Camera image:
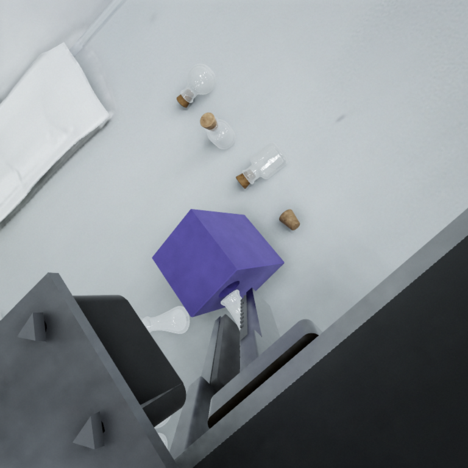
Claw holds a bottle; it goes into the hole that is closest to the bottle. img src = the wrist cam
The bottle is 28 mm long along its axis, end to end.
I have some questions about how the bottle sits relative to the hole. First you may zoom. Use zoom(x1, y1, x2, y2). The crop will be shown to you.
zoom(180, 250, 280, 350)
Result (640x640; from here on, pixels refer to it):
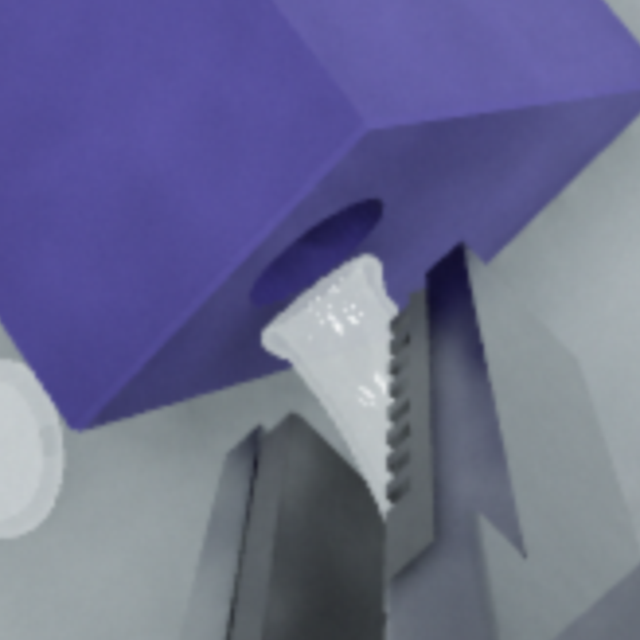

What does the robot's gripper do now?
Tilt the bottle's rear end 7 degrees to the near side, pivoting on its leading end. Shift the bottle 2 mm right and 3 mm to the near side. Then slide it straight in.

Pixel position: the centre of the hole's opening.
(316, 253)

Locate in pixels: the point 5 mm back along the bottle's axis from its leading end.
(355, 348)

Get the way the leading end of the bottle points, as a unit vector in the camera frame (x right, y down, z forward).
[-0.60, -0.76, 0.26]

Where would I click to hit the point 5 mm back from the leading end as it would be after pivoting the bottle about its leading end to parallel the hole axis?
(354, 347)

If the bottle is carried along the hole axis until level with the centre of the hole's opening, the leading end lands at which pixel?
(303, 278)
